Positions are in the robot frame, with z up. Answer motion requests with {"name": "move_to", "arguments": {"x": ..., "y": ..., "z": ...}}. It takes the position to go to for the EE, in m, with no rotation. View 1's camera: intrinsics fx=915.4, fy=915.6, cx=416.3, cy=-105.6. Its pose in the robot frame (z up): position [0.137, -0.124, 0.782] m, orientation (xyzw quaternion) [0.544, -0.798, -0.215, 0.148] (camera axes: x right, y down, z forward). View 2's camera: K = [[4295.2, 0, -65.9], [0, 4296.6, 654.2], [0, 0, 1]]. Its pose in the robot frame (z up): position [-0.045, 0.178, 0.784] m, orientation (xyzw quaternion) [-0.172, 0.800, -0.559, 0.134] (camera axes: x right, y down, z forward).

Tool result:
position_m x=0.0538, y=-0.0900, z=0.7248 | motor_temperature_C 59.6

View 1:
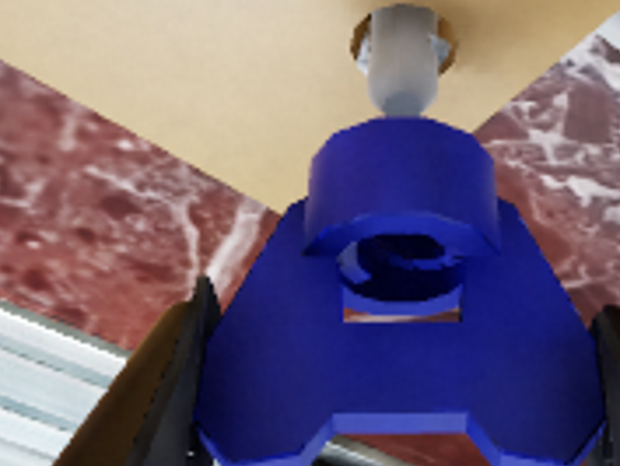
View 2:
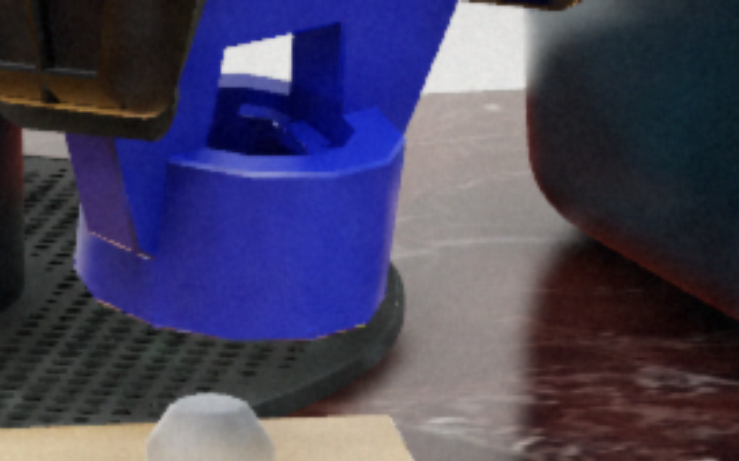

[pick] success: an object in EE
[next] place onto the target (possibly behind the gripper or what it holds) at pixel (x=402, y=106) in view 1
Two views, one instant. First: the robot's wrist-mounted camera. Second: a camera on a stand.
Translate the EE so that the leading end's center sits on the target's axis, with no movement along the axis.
{"name": "move_to", "arguments": {"x": 0.0555, "y": -0.0906, "z": 0.7248}}
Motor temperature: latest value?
59.6 C
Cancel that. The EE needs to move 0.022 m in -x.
{"name": "move_to", "arguments": {"x": 0.0318, "y": -0.0900, "z": 0.7248}}
